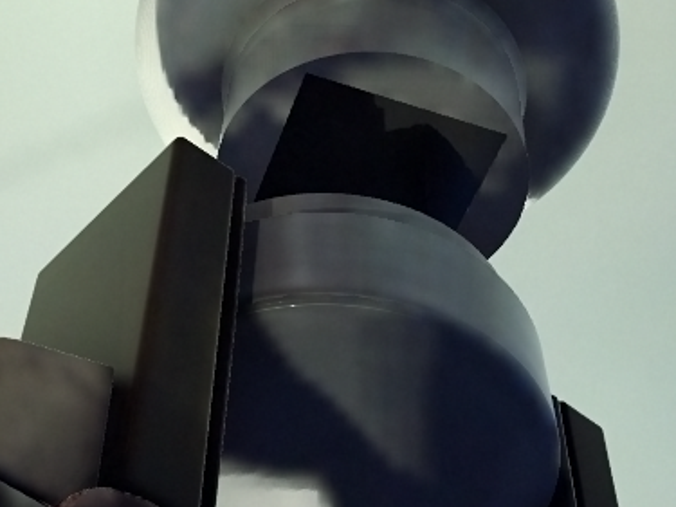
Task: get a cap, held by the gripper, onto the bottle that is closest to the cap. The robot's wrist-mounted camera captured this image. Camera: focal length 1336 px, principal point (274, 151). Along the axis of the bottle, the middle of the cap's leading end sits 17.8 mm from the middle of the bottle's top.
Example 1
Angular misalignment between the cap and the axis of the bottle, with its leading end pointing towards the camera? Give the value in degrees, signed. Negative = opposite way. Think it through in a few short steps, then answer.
If it were straight, the cap would be seen about 45° from end-on
It's seen about 43° from end-on
Its back end leans 45 - 43 = 2° closer to the camera, so its leading end points farther from the camera
Answer: -2

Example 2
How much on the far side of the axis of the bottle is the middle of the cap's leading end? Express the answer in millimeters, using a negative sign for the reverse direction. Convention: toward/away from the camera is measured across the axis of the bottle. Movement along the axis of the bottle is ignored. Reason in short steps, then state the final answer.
Leading end at (323, 348), bottle at (370, 183)
Gap along the axis ≈ 17.8 mm
Pushed straight on, it lands at (330, 226)
Its miss has a component of 44.5 px farther from the camera
Scale that way ≈ 7.53 px/mm
Offset = 44.5 / 7.53 = 5.9 mm
Answer: 5.9

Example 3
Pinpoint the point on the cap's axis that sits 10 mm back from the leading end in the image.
(323, 426)

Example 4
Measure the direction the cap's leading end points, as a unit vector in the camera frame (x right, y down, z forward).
[0.03, -0.57, 0.82]

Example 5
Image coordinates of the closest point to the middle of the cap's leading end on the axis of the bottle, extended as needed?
(368, 304)
